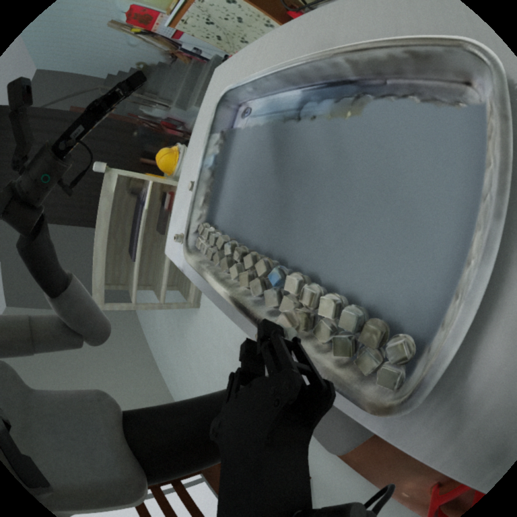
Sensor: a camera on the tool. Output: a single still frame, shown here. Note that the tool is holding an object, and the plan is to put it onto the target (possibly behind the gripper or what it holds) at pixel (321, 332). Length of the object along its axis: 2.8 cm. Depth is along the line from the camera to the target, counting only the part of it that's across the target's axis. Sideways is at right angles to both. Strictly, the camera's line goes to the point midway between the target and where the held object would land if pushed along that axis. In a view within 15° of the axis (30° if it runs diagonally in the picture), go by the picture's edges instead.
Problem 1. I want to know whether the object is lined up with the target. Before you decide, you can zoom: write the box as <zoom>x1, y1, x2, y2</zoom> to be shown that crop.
<zoom>250, 290, 350, 390</zoom>
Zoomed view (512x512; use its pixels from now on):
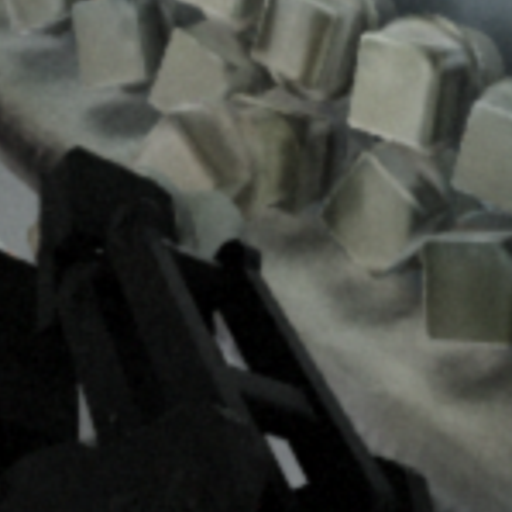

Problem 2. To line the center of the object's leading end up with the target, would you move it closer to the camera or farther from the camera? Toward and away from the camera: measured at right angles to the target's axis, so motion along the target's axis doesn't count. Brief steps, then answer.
Leading end at [210, 248], target at [368, 217]
Gap along the axis ≈ 40.4 mm
Pushed straight on, it lands at [348, 205]
Its miss has a component of 14.9 px farther from the camera
Scale that way ≈ 4.33 px/mm
Offset = 14.9 / 4.33 = 3.4 mm
=> closer

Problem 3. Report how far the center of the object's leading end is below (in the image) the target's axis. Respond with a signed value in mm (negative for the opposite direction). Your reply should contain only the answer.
-3.3
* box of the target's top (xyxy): [312, 149, 427, 284]
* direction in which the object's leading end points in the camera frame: [0.81, 0.19, 0.56]
